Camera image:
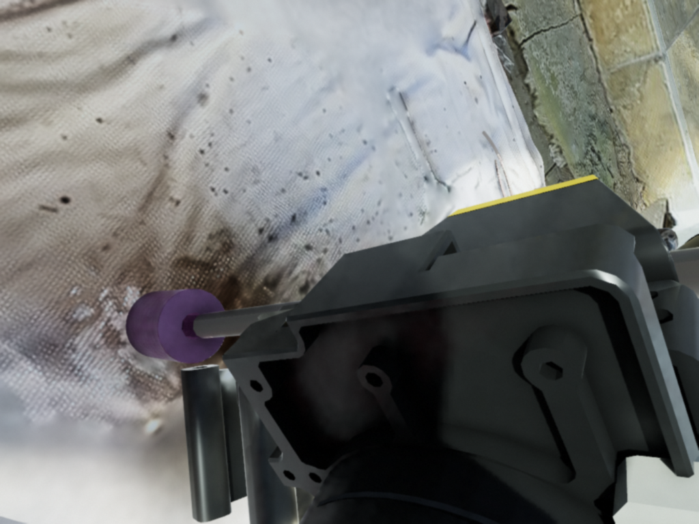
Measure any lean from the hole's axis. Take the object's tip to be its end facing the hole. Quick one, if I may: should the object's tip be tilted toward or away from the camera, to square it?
Away

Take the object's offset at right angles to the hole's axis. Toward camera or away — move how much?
2.9 mm toward the camera.

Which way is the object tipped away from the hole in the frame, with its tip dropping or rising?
dropping
